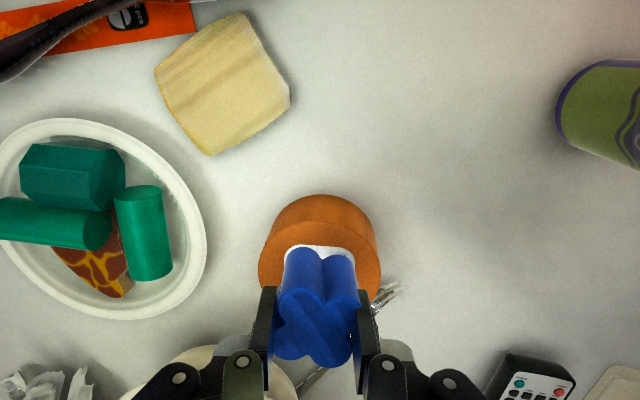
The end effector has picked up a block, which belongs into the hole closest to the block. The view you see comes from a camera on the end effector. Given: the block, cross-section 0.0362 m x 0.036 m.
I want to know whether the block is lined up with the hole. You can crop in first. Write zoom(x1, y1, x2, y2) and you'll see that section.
zoom(160, 140, 400, 380)
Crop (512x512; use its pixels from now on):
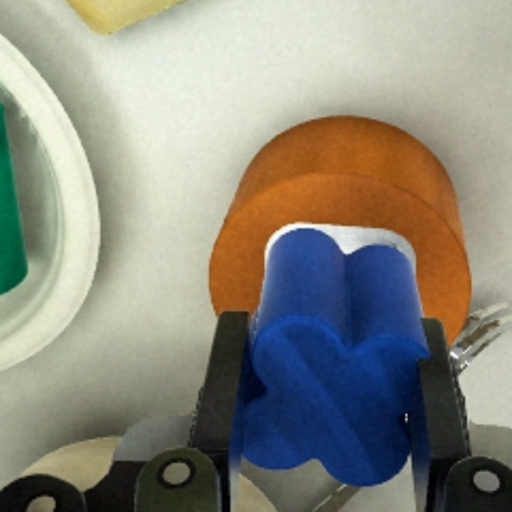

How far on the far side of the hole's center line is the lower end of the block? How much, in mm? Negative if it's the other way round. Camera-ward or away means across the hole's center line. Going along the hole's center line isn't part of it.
-16.1

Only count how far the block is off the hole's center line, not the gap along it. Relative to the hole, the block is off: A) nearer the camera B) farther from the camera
A

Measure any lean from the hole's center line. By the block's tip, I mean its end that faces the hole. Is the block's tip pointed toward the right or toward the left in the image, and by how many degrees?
Toward the left, 3.5°

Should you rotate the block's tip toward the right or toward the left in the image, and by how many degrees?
Toward the right, 3.5°

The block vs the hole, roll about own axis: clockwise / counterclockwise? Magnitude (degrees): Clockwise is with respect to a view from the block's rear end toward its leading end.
clockwise, 11.3°

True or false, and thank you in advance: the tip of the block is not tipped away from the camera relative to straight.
False

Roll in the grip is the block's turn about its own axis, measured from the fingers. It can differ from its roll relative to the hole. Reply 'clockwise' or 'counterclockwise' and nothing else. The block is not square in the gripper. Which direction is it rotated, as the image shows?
clockwise

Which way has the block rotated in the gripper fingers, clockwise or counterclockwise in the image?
Clockwise
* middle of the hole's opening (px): (338, 290)
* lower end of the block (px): (332, 300)
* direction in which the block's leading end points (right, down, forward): [-0.01, -0.30, 0.95]
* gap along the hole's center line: 27.3 mm
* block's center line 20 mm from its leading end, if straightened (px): (325, 355)
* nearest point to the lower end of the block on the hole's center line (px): (331, 354)
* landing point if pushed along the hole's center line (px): (339, 242)
